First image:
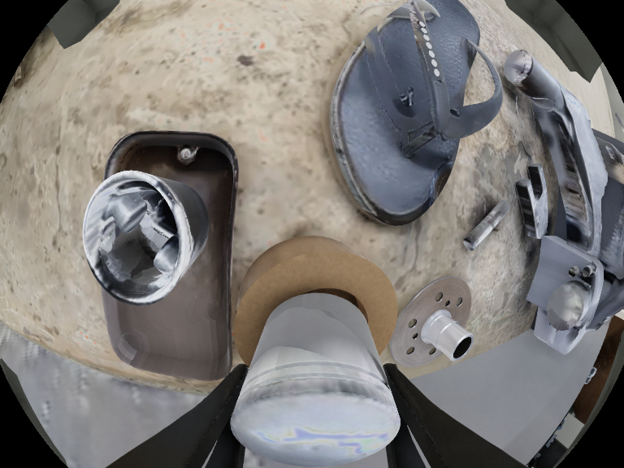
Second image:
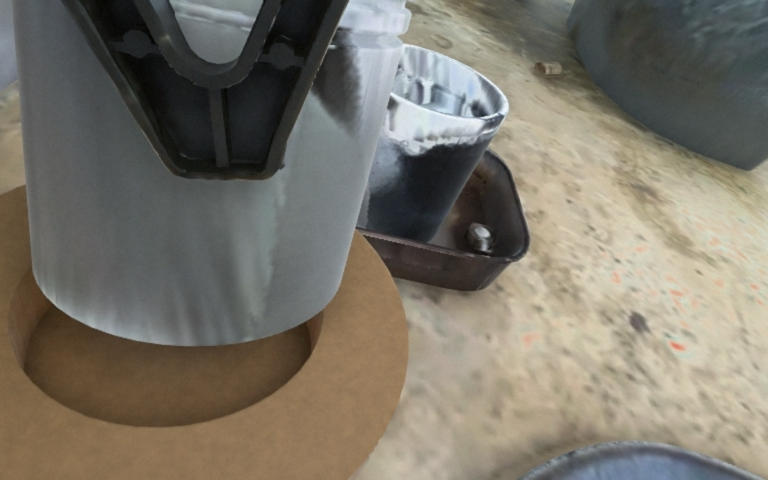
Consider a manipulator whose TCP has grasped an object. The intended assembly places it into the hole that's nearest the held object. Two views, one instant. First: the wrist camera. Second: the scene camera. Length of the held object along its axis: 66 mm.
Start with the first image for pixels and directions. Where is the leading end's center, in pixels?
[316, 340]
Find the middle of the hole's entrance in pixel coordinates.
[322, 334]
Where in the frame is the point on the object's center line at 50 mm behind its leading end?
[317, 416]
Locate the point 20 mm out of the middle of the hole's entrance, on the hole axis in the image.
[331, 355]
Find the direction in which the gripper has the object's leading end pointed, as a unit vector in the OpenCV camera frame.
[0.01, -0.21, 0.98]
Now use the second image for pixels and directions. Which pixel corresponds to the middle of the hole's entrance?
[183, 296]
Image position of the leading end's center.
[203, 253]
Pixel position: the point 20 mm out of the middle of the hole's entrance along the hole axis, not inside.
[185, 227]
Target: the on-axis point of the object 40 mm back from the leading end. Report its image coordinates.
[216, 59]
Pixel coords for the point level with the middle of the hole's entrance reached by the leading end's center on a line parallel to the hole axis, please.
[201, 280]
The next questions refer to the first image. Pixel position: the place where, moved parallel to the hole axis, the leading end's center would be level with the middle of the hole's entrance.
[313, 331]
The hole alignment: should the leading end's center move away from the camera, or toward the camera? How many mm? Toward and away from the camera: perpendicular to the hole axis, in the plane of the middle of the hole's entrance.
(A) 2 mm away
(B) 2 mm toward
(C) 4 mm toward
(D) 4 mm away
D
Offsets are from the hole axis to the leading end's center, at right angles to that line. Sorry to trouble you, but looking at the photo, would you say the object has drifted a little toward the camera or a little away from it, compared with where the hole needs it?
toward
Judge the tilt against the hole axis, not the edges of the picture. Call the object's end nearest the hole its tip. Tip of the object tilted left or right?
Right
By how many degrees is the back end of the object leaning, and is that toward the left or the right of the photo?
12°, toward the left.
